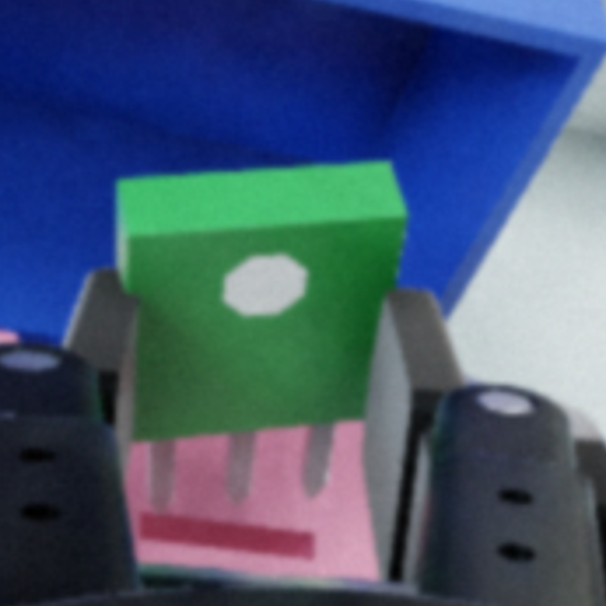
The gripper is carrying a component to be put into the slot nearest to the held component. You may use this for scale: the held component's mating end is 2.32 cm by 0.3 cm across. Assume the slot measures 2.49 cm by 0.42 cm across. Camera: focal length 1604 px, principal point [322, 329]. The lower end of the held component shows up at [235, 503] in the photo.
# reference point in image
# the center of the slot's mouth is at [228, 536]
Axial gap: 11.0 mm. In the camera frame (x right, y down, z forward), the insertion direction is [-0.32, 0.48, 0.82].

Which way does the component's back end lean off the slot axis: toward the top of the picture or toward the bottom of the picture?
Up
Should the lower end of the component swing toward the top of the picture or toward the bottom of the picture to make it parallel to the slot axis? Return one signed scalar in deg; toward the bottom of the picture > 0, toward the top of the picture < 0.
-13
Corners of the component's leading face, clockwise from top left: [152, 507], [315, 489], [318, 500], [154, 518]
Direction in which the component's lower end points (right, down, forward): [-0.09, 0.68, 0.72]
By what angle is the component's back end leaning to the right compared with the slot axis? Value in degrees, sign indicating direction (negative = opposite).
-13
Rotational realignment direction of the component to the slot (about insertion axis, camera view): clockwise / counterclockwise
clockwise
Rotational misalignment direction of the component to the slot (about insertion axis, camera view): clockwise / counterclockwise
counterclockwise
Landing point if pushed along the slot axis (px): [213, 534]
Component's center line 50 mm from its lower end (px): [260, 223]
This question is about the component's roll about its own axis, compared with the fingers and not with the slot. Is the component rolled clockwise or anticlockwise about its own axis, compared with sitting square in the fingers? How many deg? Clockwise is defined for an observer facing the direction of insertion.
Anticlockwise, 13°
